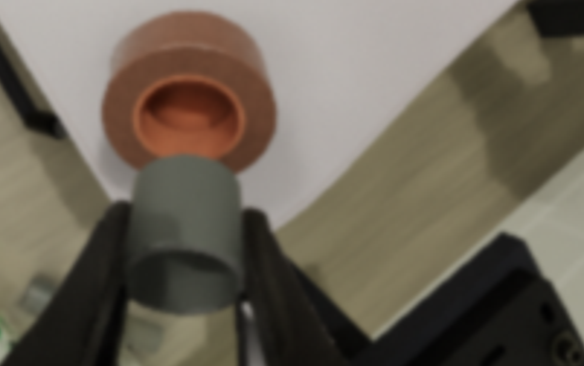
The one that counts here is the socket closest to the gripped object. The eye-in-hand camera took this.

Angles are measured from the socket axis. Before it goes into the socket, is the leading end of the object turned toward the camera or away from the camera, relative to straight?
toward
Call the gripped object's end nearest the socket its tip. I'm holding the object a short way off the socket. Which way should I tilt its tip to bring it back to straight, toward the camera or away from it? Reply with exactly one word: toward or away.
away
